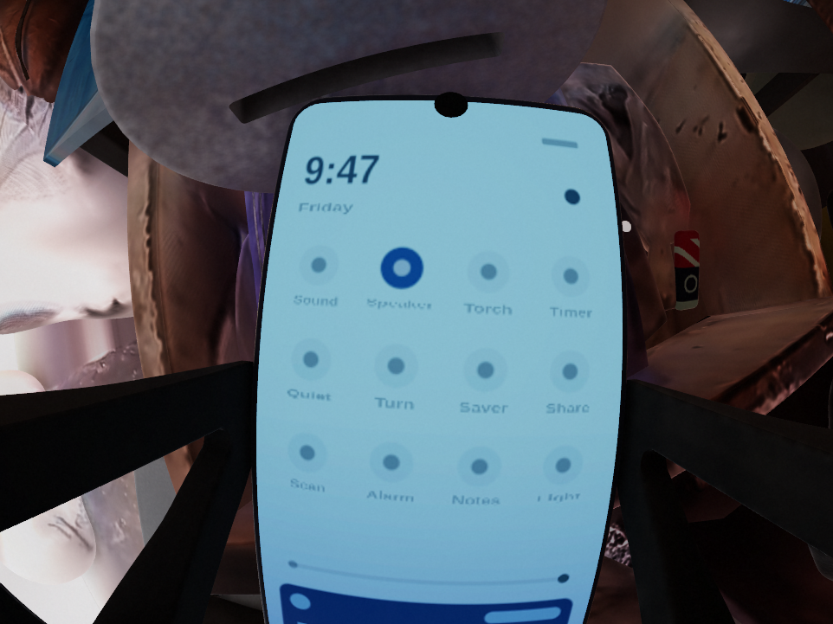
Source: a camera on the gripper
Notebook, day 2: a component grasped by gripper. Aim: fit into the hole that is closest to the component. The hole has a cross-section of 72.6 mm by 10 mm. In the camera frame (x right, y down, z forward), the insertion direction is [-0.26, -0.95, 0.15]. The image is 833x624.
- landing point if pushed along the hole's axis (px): (428, 49)
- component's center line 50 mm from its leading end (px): (442, 329)
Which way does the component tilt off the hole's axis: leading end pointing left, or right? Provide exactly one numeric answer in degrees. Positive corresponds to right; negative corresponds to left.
18
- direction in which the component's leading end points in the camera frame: [0.05, -0.99, 0.16]
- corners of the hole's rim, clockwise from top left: (226, 104), (505, 30), (500, 56), (242, 124)
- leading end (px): (450, 103)
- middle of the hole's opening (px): (367, 69)
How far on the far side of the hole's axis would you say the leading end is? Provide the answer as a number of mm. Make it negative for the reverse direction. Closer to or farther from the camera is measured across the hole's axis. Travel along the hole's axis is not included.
-0.1
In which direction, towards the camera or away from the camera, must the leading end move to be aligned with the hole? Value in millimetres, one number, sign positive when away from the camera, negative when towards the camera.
0.1
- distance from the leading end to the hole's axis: 16.0 mm
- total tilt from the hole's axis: 18 deg
